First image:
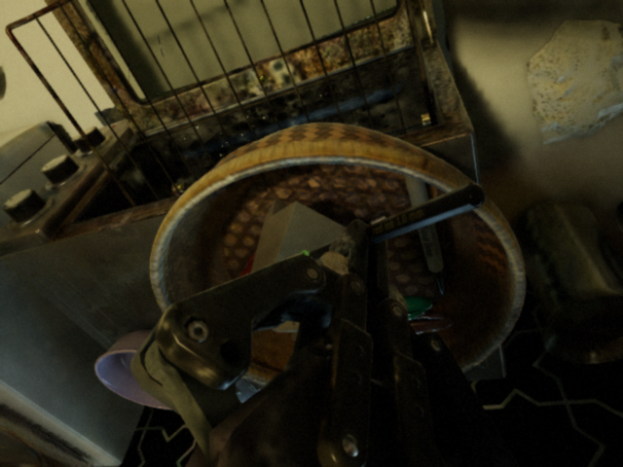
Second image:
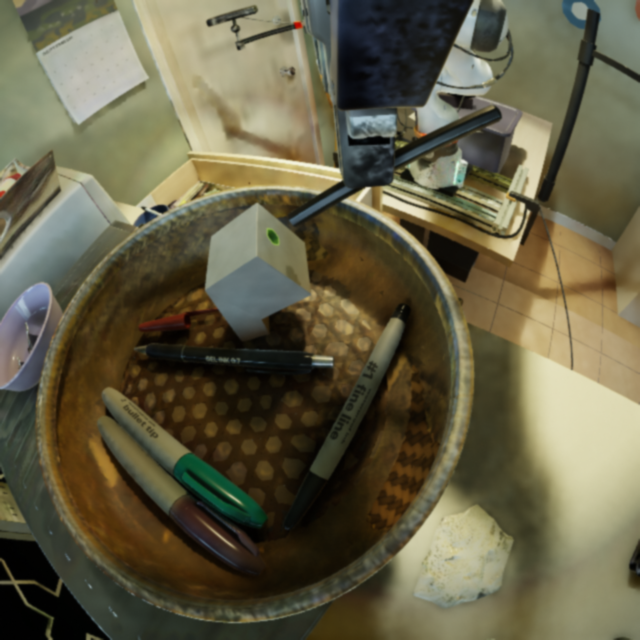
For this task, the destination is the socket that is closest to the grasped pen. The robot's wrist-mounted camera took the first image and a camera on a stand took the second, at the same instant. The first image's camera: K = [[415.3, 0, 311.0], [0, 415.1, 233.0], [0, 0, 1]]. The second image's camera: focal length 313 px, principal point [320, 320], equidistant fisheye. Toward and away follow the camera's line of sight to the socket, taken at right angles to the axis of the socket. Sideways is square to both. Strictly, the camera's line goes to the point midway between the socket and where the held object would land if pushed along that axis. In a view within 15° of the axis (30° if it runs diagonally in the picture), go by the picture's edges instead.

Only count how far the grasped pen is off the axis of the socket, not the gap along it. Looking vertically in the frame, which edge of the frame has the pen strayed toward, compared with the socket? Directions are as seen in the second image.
The top edge
